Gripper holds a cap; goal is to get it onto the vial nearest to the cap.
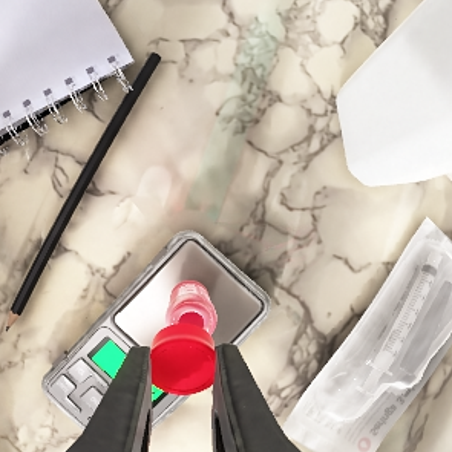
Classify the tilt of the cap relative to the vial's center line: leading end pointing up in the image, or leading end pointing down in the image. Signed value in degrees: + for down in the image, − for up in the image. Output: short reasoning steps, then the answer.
Leading end at [183, 347]
10 mm back along its center line: [182, 372]
If it were straight, that would be at [182, 358]
The difference has a component of 15.3 px down in the image
At about 3.93 px/mm, that's 15.3 / 3.93 = 3.9 mm
Its back end leans asin(3.9 / 10) = 23° that way, so its leading end points up in the image
=> -23
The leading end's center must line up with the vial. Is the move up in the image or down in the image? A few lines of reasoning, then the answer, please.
Leading end at [183, 347], vial at [191, 325]
Gap along the axis ≈ 35.4 mm
Pushed straight on, it lands at [183, 320]
Its miss has a component of 4.3 px up in the image
Scale that way ≈ 2.83 px/mm
Offset = 4.3 / 2.83 = 1.5 mm
=> down
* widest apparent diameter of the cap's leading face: 63 px
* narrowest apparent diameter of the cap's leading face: 48 px
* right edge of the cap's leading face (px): [214, 347]
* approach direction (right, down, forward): [0.00, 0.16, 0.99]
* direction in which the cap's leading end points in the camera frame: [0.00, -0.24, 0.97]
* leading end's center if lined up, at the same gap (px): [193, 353]
